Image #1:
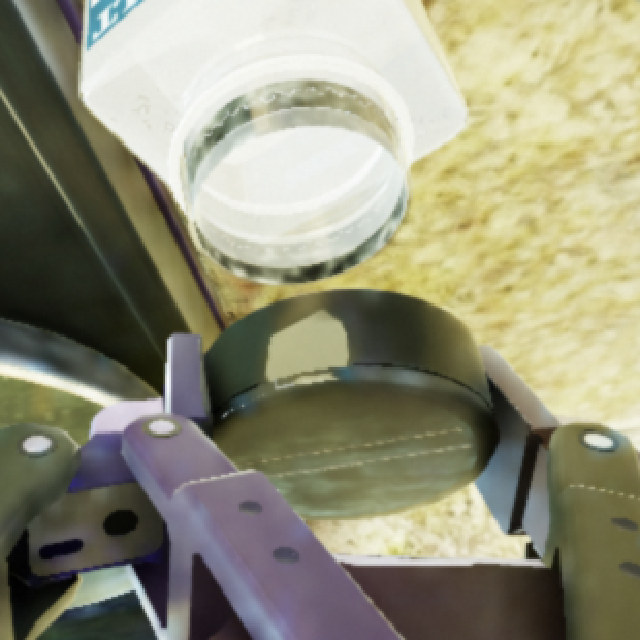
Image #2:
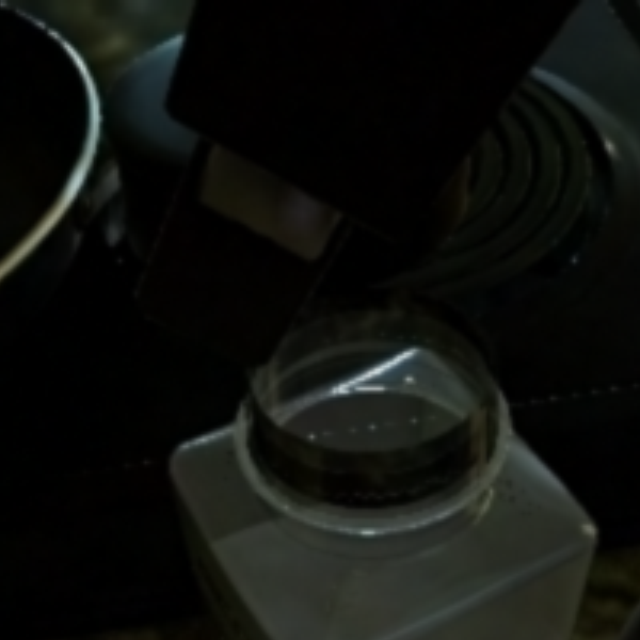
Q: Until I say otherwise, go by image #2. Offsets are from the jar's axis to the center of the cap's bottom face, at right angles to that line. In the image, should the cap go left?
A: No
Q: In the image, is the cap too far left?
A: Yes
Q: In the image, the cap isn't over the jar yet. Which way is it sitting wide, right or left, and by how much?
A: Left, 11 mm
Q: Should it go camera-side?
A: No.
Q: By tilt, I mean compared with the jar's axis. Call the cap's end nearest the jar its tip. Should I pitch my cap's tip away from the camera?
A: Yes.
